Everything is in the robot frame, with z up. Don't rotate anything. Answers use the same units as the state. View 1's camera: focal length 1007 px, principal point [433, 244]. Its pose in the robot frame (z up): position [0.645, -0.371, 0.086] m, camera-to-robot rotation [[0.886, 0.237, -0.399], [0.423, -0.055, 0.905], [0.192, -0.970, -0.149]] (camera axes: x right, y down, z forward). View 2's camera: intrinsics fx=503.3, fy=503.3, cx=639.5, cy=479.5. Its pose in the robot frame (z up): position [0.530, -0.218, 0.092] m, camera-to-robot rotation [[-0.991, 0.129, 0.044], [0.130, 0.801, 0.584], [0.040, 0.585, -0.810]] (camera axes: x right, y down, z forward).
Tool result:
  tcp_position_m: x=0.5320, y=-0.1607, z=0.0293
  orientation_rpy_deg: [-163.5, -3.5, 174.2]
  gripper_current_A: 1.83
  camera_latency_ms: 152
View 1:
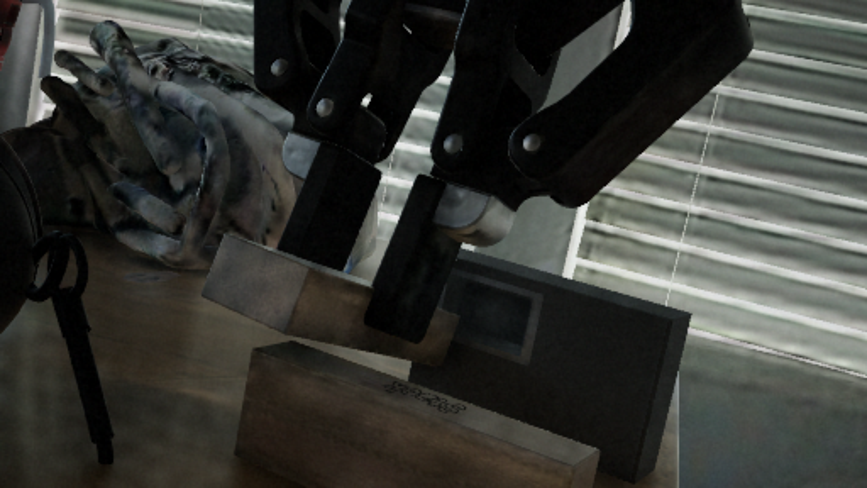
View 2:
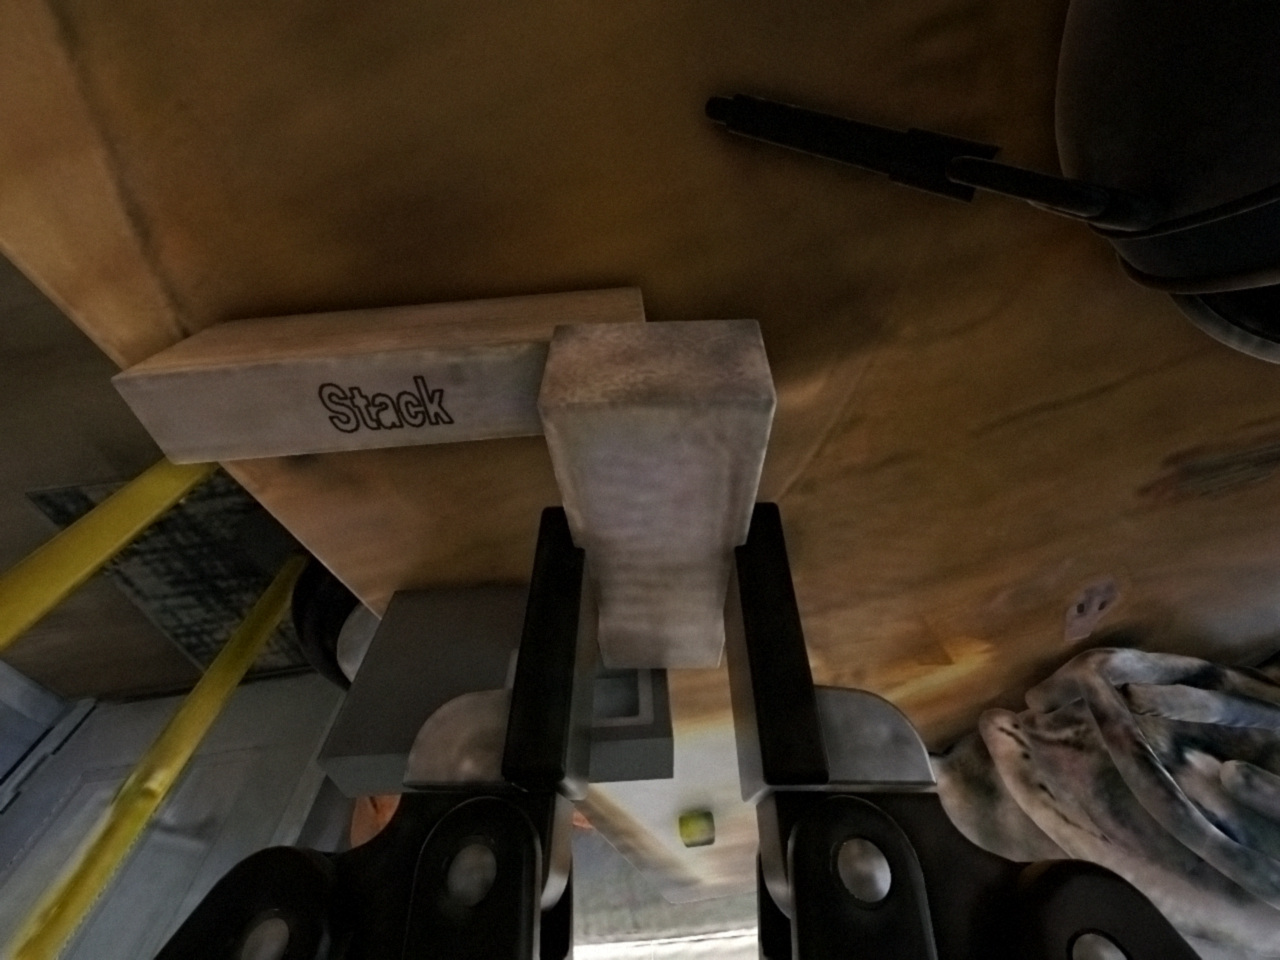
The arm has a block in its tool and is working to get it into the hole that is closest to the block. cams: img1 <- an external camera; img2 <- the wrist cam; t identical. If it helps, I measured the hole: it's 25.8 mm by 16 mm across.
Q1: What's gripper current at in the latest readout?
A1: 1.83 A

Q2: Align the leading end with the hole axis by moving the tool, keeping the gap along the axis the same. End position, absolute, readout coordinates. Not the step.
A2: x=0.5505, y=-0.1625, z=0.0379
